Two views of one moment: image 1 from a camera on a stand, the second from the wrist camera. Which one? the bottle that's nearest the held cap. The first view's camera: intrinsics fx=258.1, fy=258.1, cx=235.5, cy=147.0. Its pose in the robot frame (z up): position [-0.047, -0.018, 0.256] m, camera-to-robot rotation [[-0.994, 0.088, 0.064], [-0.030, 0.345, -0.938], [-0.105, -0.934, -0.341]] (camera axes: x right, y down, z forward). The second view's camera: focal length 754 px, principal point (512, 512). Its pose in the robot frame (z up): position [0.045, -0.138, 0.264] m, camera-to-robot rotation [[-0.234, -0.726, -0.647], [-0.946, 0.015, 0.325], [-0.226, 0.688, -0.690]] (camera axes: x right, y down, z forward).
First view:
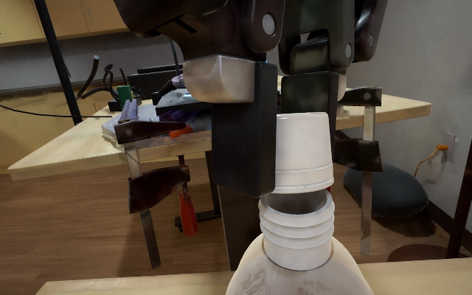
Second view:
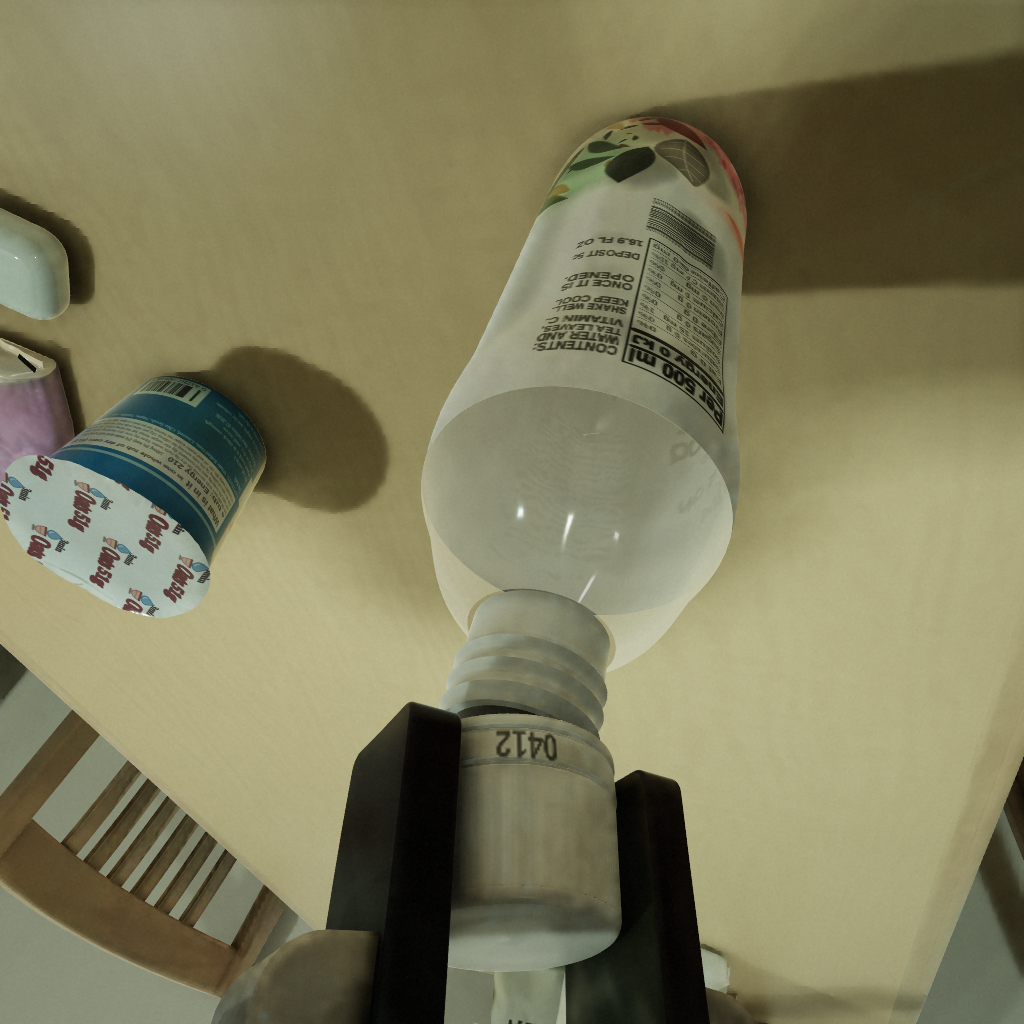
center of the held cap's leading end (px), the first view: (285, 180)
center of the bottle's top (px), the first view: (295, 196)
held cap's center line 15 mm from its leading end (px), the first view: (283, 138)
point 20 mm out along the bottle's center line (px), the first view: (293, 144)
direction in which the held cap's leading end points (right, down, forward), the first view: [0.05, 0.99, 0.11]
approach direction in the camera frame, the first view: [0.11, 0.93, 0.34]
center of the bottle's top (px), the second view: (513, 743)
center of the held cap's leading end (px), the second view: (505, 769)
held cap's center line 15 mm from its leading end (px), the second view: (507, 872)
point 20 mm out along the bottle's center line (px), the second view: (482, 870)
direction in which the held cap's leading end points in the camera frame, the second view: [-0.02, -0.69, 0.72]
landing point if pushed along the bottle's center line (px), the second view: (514, 733)
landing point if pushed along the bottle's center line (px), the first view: (285, 195)
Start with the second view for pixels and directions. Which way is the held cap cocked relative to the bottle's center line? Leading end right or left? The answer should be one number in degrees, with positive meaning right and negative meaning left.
-14
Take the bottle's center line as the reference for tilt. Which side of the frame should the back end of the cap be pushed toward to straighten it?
Left
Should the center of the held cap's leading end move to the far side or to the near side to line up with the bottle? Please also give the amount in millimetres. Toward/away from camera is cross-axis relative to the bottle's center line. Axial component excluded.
3.3 mm to the far side
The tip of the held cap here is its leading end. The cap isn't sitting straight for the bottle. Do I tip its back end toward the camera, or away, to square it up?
Away
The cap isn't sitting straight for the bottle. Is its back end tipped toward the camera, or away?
Toward
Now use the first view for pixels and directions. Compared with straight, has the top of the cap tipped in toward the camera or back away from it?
It has tipped 14 degrees back away from the camera.
